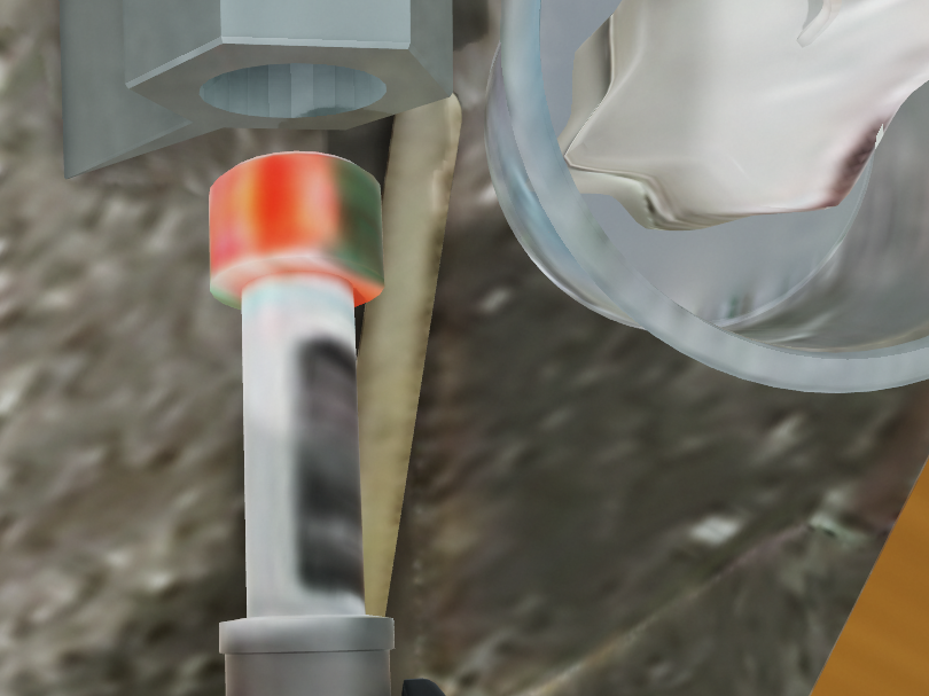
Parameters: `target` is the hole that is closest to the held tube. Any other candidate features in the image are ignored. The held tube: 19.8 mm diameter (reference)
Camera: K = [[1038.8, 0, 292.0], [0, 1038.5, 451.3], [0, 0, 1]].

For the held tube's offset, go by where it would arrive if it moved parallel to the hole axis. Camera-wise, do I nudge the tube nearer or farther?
farther

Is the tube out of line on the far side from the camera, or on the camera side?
On the camera side, 6.2 mm.

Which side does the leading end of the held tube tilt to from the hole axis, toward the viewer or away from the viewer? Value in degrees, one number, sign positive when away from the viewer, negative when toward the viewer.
+14

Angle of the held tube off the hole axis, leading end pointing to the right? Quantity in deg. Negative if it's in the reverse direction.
-1

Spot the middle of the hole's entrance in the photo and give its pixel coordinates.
(292, 93)

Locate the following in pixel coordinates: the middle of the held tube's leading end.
(294, 184)

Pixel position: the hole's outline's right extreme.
(386, 91)

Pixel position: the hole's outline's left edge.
(199, 94)

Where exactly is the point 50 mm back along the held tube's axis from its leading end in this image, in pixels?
(306, 619)

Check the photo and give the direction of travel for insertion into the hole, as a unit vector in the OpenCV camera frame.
[-0.02, -1.00, -0.06]

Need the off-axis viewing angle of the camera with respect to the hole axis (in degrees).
74 degrees

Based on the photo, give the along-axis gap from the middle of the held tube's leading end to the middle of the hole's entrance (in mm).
12.3 mm

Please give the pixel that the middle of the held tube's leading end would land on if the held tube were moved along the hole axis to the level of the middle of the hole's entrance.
(292, 77)
